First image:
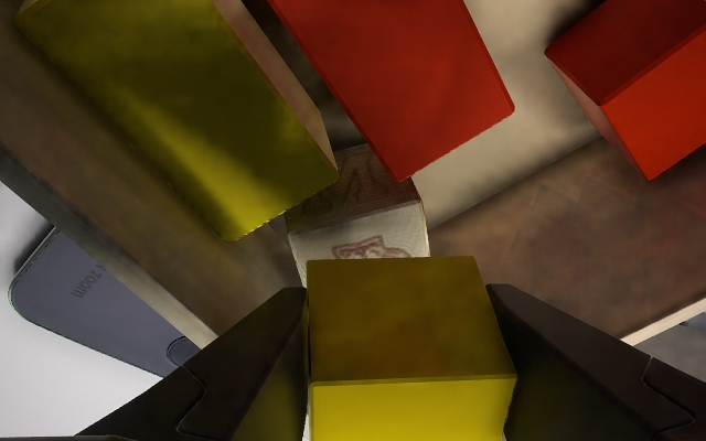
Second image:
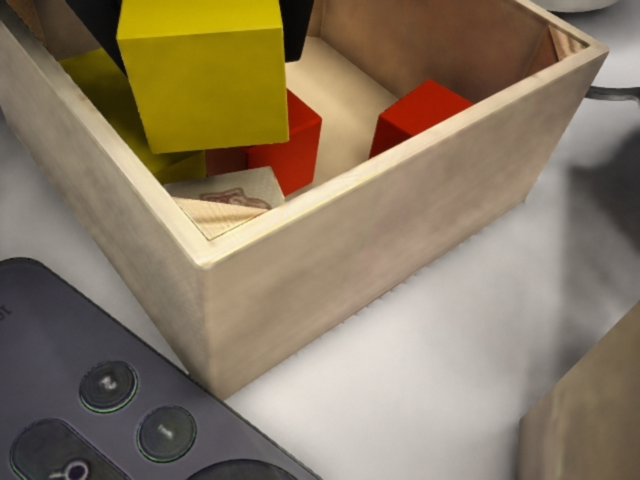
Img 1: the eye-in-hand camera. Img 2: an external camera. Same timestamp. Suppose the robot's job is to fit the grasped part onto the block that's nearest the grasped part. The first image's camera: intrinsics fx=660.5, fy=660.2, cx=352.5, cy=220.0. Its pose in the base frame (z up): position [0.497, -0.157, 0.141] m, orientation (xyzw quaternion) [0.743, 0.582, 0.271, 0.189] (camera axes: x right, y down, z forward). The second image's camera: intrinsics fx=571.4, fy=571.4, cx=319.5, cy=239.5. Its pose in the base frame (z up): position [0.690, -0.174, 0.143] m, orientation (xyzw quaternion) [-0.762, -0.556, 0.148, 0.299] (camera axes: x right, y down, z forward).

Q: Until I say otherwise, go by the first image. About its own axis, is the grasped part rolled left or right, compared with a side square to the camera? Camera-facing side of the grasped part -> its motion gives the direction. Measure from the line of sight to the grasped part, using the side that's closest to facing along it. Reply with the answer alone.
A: right
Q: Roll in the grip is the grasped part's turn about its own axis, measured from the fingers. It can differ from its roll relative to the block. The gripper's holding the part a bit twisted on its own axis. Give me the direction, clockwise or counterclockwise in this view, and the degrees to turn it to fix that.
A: Counterclockwise, 2°
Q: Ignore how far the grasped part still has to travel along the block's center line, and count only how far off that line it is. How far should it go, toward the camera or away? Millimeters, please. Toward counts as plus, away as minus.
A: -10 mm
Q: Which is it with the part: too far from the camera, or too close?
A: Too close to the camera, 10 mm.
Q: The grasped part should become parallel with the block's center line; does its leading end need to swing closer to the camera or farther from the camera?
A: closer
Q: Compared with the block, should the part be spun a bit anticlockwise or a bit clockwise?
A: anticlockwise
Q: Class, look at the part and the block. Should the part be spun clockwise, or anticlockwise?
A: anticlockwise
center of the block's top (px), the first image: (366, 267)
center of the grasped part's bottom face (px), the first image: (386, 318)
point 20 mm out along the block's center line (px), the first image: (386, 332)
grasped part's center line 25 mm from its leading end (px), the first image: (405, 433)
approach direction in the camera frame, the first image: [-0.18, -0.60, 0.78]
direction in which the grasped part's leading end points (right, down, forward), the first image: [-0.08, -0.58, 0.81]
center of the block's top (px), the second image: (231, 213)
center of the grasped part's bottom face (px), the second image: (219, 106)
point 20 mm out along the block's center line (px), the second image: (230, 154)
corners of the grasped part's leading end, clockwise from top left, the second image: (157, 74), (277, 64), (289, 143), (151, 155)
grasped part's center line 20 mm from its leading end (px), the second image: (205, 25)
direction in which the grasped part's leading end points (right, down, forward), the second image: [0.00, 0.63, 0.77]
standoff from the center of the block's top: 25 mm
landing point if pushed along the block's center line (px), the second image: (222, 184)
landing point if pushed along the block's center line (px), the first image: (359, 233)
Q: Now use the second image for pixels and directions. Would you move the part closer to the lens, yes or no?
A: Yes
